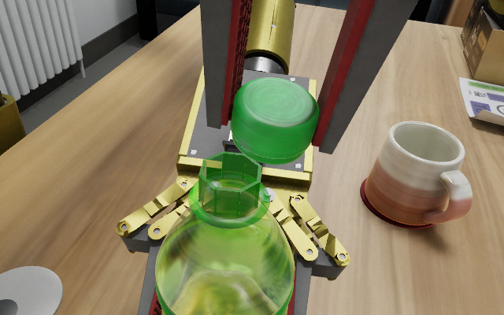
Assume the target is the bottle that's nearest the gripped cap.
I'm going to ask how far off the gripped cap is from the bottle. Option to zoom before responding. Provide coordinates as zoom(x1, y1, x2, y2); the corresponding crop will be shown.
zoom(150, 10, 370, 230)
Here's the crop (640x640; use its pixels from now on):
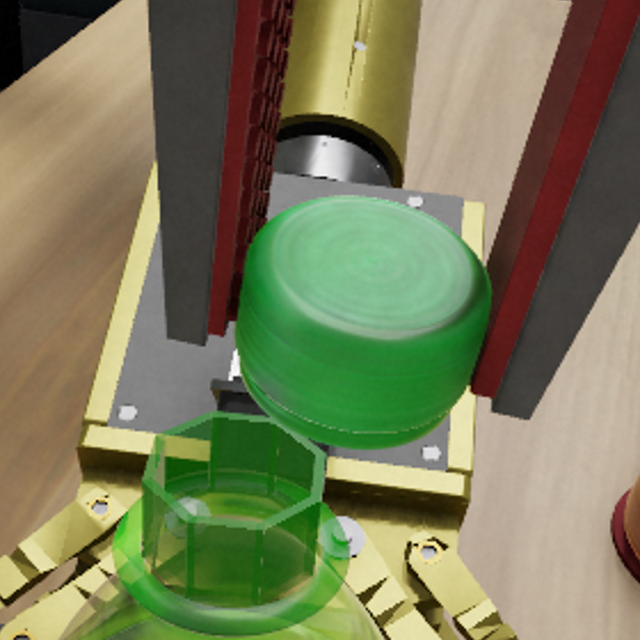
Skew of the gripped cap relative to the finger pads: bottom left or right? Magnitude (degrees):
0 degrees
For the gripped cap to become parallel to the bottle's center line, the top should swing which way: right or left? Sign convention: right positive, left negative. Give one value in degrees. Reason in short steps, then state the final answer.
Bottom at (348, 368)
10 mm back along its center line: (362, 308)
If it were straight, that would be at (356, 300)
The difference has a component of 6.0 px right
At about 8.3 px/mm, that's 6.0 / 8.3 = 0.7 mm
Its top leans asin(0.7 / 10) = 4° that way, so its bottom points left
=> -4
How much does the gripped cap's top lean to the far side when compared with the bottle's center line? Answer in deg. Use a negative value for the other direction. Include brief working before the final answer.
If it were straight, the gripped cap would be seen about 56° from end-on
It's seen about 47° from end-on
Its top leans 56 - 47 = 9° to the near side, so its bottom points to the far side
=> -9
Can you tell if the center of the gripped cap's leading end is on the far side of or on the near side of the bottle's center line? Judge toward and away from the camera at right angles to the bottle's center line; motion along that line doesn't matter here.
Far side
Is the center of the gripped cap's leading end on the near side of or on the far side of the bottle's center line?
Far side
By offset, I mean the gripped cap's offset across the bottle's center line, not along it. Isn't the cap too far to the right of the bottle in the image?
Yes
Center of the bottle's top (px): (236, 466)
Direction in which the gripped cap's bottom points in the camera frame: [-0.14, 0.68, 0.72]
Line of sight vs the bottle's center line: 51 degrees
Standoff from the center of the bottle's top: 13.0 mm
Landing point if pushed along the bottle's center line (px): (338, 449)
